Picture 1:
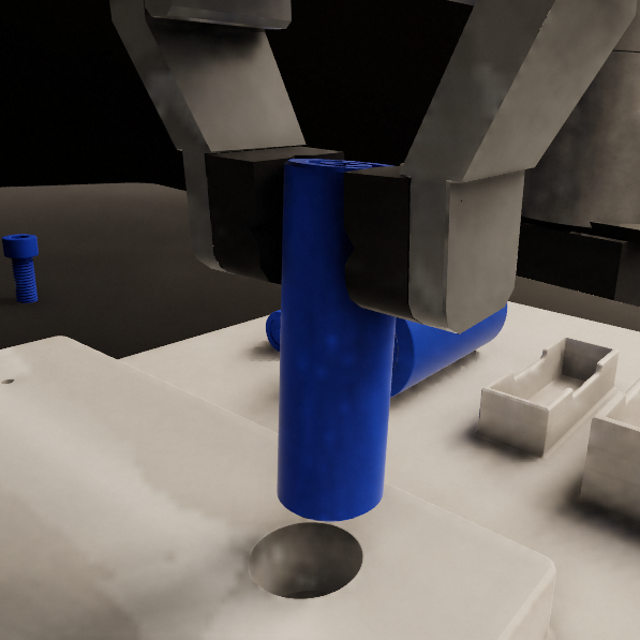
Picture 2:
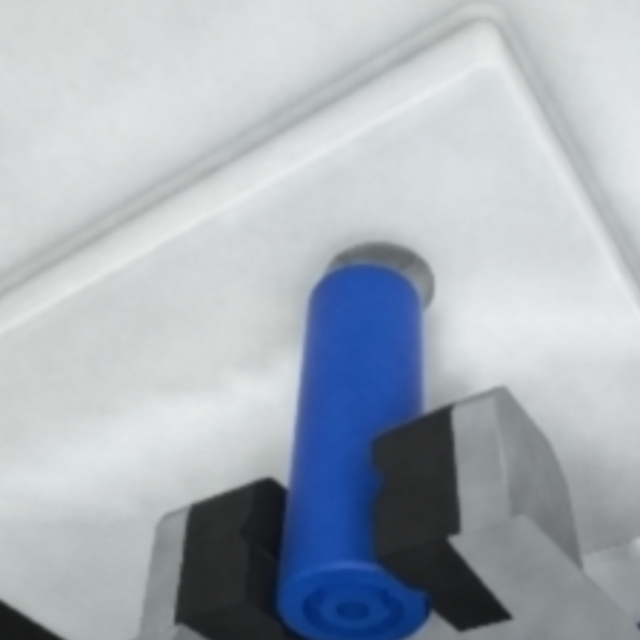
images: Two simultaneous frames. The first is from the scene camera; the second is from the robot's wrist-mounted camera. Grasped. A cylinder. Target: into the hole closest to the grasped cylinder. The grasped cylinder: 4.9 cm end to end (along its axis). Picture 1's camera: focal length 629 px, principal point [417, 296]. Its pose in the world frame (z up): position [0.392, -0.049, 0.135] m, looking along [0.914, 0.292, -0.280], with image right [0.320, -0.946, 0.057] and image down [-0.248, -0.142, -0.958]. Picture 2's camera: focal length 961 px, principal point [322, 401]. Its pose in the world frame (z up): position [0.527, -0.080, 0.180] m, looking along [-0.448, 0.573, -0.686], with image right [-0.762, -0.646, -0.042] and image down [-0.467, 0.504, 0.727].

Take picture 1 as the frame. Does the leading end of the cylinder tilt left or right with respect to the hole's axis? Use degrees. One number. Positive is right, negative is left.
-1
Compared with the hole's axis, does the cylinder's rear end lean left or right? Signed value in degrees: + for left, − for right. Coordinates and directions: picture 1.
-1
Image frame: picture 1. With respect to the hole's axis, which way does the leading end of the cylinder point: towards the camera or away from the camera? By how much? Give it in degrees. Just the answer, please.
towards, 1°
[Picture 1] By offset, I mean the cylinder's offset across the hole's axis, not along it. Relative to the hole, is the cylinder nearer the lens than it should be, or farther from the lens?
Farther
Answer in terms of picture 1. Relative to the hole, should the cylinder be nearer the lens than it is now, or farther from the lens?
Nearer
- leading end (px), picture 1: [330, 491]
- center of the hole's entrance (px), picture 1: [306, 556]
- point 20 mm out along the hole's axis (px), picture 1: [307, 438]
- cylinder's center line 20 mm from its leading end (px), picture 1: [336, 369]
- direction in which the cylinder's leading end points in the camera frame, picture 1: [-0.08, 0.96, 0.26]
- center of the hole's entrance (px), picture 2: [377, 288]
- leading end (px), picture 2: [364, 308]
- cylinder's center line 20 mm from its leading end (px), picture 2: [360, 410]
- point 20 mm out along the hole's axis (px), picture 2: [377, 383]
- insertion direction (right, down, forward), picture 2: [0.04, -0.73, 0.69]
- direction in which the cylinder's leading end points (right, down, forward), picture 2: [0.06, -0.71, 0.70]
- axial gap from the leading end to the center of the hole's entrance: 0.93 cm
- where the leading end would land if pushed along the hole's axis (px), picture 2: [365, 267]
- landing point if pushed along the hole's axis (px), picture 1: [329, 543]
